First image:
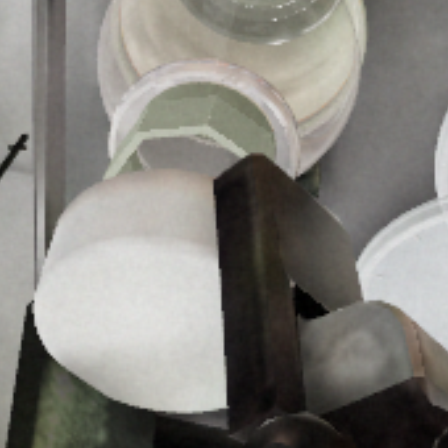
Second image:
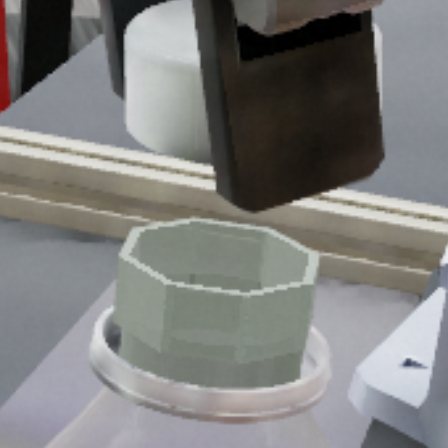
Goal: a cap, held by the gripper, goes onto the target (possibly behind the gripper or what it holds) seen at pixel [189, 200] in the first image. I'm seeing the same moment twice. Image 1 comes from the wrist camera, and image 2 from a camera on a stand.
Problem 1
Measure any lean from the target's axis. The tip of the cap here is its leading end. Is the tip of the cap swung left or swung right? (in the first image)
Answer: It's swung left.

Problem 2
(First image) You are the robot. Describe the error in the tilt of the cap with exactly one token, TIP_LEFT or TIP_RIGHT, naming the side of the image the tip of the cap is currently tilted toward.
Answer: TIP_LEFT

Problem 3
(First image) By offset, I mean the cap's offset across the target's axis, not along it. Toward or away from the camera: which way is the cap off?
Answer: Toward the camera

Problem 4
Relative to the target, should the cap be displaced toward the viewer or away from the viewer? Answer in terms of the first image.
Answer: Away from the viewer

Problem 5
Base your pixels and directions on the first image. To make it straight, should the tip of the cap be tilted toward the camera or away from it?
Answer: The tip should be tilted 4° away from the camera.

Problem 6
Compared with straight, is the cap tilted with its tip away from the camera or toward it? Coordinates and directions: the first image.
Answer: It's tilted with its tip toward the camera.

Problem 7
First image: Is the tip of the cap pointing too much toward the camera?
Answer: Yes
